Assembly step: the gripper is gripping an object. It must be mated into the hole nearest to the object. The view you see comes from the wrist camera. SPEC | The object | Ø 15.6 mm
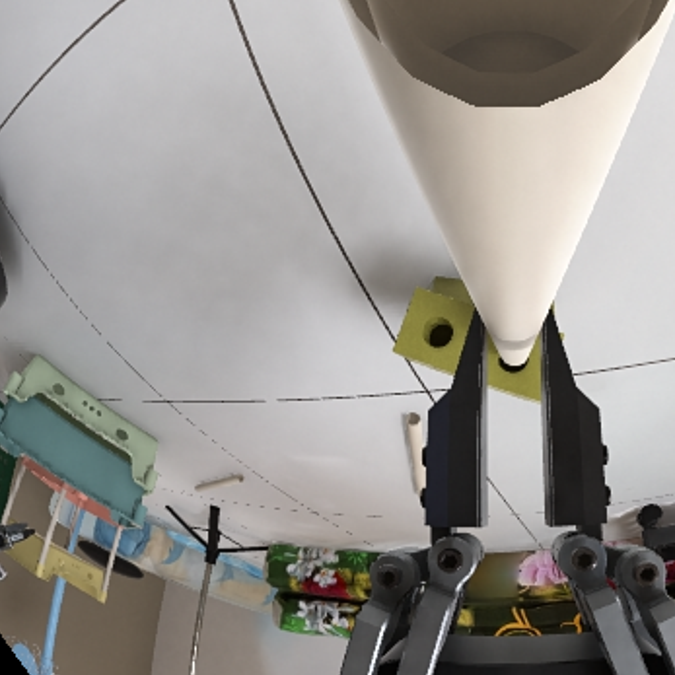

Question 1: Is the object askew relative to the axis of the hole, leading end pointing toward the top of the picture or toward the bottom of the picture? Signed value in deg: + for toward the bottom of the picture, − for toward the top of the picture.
-4.0
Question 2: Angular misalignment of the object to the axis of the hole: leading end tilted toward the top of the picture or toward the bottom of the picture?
up
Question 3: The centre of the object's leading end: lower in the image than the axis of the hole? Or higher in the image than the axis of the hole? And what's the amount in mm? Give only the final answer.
higher, 2.7 mm
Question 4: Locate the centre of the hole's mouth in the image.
(512, 356)
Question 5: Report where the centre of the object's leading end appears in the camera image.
(514, 351)
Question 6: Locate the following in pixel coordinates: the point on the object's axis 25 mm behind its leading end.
(514, 347)
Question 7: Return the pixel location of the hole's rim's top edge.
(513, 341)
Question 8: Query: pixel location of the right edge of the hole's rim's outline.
(529, 357)
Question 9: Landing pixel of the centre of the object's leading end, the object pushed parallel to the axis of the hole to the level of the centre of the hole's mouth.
(514, 352)
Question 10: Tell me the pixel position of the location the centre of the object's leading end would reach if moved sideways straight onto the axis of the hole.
(512, 356)
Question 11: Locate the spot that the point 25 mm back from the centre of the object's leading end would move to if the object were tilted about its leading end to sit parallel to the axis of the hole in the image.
(514, 344)
